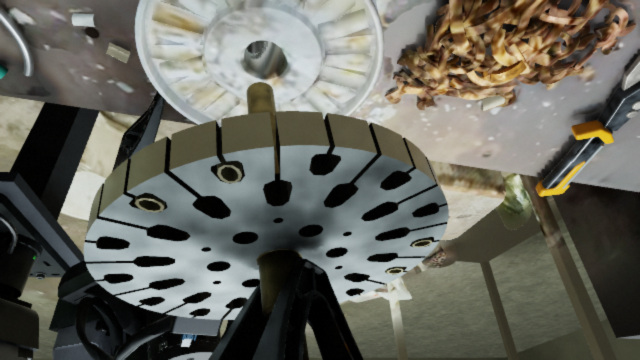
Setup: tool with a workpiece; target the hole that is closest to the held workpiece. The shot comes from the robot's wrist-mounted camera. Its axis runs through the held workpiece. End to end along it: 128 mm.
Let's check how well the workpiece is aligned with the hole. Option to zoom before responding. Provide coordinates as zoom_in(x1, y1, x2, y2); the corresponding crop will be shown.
zoom_in(170, 0, 380, 210)
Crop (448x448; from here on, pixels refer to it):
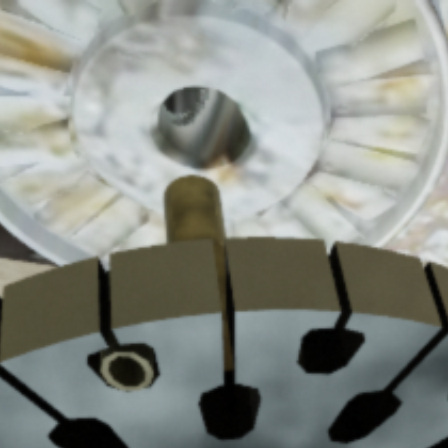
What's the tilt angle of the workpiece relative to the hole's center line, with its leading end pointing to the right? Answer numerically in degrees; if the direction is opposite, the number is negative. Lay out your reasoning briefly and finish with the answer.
Leading end at [191, 196]
50 mm back along its center line: [211, 368]
If it were straight, that would be at [180, 370]
The difference has a component of 30.7 px to the right
At about 5.14 px/mm, that's 30.7 / 5.14 = 6.0 mm
Its rear end leans asin(6.0 / 50) = 7° that way, so its leading end points to the left
So: -7
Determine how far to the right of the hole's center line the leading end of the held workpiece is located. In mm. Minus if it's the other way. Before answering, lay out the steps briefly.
Leading end at [191, 196], hole at [200, 129]
Gap along the axis ≈ 33.4 mm
Pushed straight in, it lands at [197, 106]
Its miss has a component of 4.1 px to the left
Scale that way ≈ 3.97 px/mm
Offset = 4.1 / 3.97 = 1.0 mm
So: -1.0
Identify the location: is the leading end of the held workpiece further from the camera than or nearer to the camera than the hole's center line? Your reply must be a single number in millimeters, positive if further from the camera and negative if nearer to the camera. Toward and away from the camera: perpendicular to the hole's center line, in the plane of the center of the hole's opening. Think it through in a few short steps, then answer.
Leading end at [191, 196], hole at [200, 129]
Gap along the axis ≈ 33.4 mm
Pushed straight in, it lands at [197, 106]
Its miss has a component of 22.8 px nearer to the camera
Scale that way ≈ 3.25 px/mm
Offset = 22.8 / 3.25 = 7.0 mm
So: -7.0
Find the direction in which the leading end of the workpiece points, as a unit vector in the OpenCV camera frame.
[-0.16, -0.80, 0.58]
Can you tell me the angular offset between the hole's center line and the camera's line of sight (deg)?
38
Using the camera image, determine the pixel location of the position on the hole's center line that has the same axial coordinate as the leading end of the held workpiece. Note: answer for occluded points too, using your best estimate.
[194, 219]
